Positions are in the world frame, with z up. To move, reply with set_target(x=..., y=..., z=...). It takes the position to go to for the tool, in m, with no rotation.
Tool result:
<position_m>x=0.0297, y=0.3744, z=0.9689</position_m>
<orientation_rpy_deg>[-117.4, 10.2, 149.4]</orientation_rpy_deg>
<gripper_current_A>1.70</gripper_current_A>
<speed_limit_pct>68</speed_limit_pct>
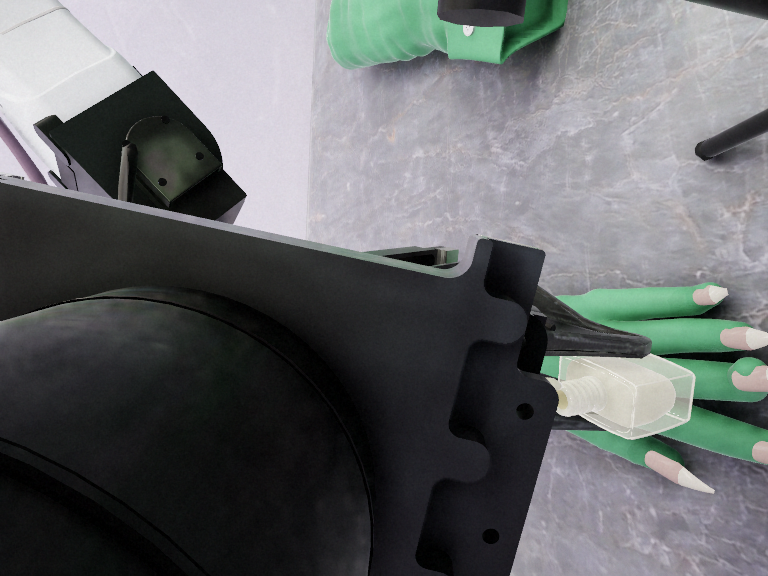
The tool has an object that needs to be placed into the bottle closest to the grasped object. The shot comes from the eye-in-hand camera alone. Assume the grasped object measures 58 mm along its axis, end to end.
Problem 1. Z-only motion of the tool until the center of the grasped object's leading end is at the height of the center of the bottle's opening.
set_target(x=0.0297, y=0.3744, z=0.9655)
